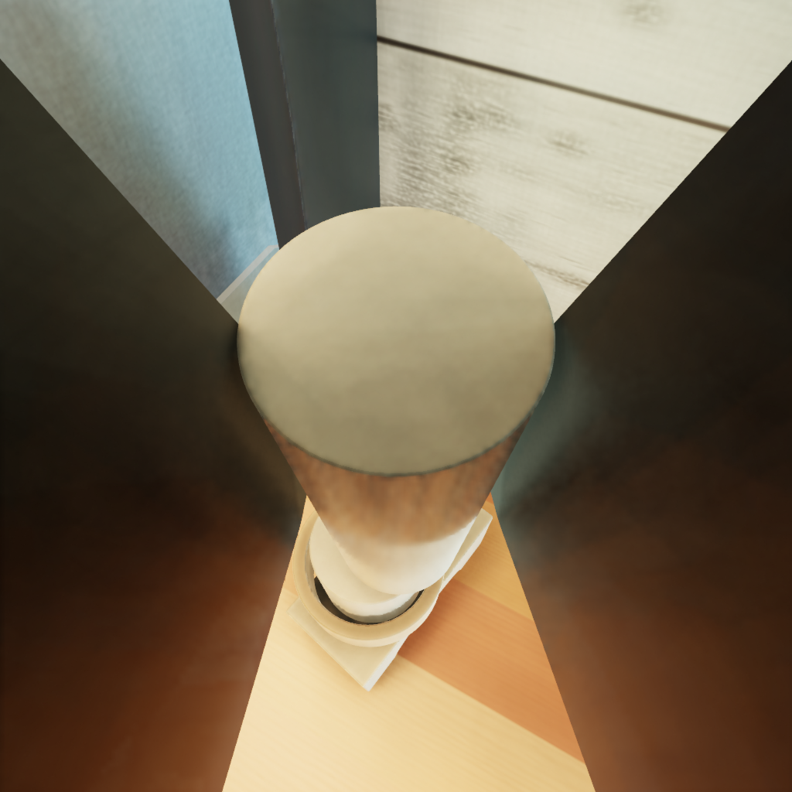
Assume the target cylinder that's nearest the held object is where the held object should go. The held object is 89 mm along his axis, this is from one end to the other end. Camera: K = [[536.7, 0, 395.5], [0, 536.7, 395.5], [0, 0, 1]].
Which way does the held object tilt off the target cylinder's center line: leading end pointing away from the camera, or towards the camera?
Away

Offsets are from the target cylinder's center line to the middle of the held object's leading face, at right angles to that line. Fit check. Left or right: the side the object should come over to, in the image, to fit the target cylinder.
Left

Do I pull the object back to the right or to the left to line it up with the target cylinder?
left

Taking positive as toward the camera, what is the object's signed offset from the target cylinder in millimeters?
-1.2 mm

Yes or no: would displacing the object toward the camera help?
Yes
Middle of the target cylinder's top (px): (368, 541)
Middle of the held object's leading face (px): (399, 531)
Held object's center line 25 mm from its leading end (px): (398, 504)
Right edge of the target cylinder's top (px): (428, 536)
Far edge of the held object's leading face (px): (393, 473)
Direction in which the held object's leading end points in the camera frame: [0.01, 0.44, 0.90]
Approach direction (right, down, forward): [0.01, 0.51, 0.86]
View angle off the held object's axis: 12°
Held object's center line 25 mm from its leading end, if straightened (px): (399, 494)
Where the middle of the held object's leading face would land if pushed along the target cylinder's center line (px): (399, 534)
